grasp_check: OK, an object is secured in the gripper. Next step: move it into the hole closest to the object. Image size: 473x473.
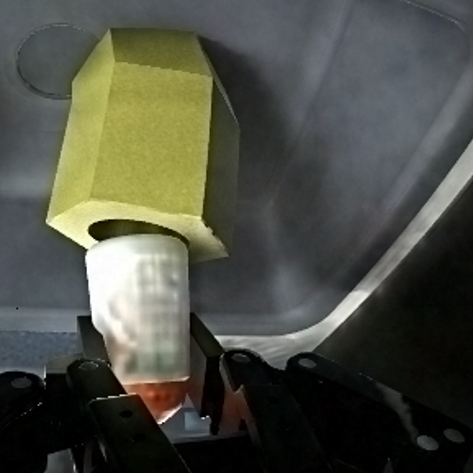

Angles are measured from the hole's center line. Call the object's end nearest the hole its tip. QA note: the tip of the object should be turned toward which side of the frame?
Right
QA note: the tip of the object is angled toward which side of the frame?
Left
